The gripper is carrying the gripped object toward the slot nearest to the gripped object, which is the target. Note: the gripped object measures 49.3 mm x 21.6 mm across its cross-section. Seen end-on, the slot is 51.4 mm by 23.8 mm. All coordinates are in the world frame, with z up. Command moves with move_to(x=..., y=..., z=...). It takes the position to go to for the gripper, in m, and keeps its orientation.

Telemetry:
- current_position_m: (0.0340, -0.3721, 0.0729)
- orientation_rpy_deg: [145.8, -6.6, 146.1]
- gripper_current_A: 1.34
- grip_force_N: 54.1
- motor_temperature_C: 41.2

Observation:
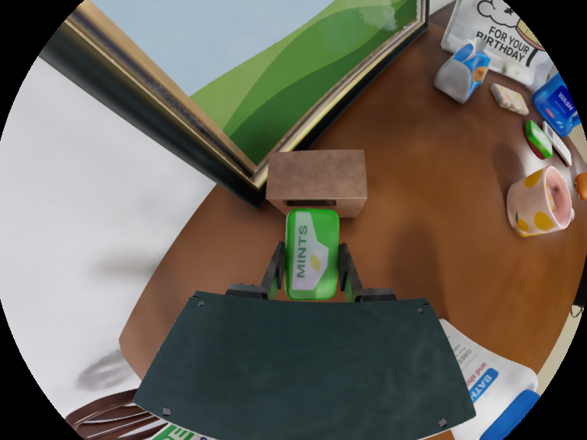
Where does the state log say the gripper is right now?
(0.0340, -0.3721, 0.0729)
